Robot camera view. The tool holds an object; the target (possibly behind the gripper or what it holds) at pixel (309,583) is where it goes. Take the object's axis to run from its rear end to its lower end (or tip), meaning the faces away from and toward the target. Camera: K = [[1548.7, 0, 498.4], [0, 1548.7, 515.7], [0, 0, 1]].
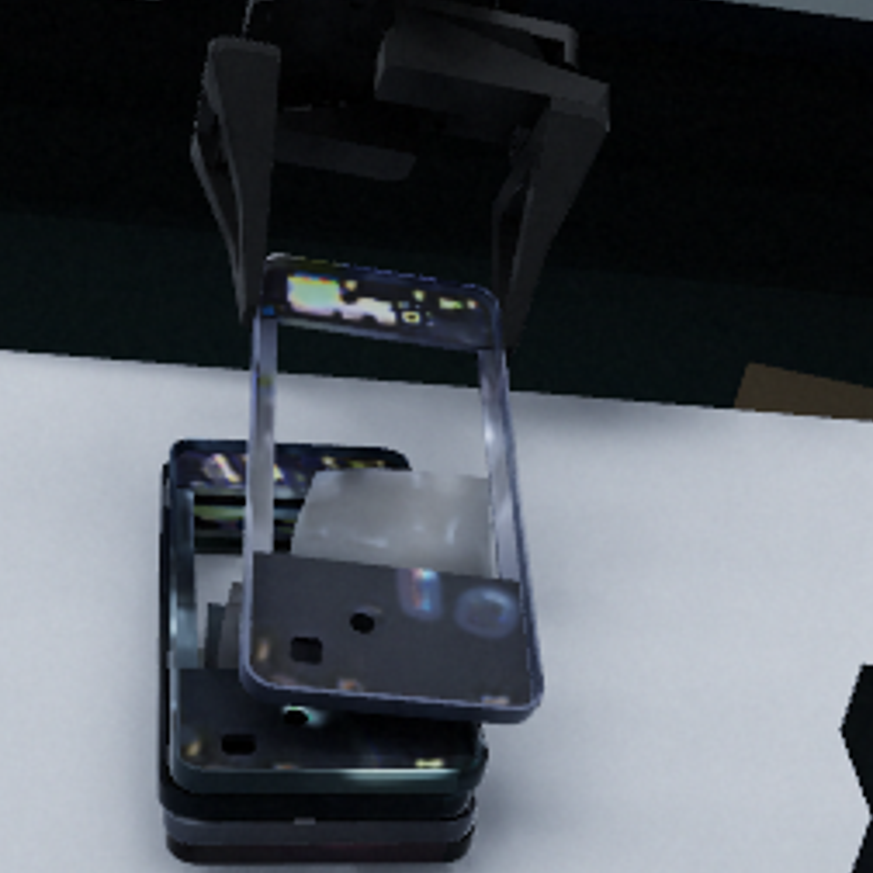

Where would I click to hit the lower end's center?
[382, 475]
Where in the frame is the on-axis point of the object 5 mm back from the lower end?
[386, 463]
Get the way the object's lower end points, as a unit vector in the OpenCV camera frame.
[-0.26, 0.66, 0.71]
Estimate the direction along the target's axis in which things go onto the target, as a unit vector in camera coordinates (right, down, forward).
[-0.15, 0.86, 0.49]
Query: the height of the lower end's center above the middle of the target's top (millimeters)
27.9 mm
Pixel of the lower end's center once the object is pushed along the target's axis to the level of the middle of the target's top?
[371, 557]
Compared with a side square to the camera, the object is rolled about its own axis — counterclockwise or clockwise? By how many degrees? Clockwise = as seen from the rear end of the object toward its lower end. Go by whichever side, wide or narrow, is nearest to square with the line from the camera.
Counterclockwise, 14°
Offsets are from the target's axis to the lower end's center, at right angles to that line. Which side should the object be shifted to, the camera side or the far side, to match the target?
The camera side, 17.7 mm.
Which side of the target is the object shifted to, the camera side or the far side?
The far side, 17.7 mm.
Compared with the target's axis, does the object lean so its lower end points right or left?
Left
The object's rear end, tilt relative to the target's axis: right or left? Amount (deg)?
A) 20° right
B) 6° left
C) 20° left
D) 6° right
D
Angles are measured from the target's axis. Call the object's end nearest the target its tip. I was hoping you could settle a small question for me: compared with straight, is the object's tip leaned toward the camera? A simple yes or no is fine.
No
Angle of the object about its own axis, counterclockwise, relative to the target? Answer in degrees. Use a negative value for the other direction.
-2
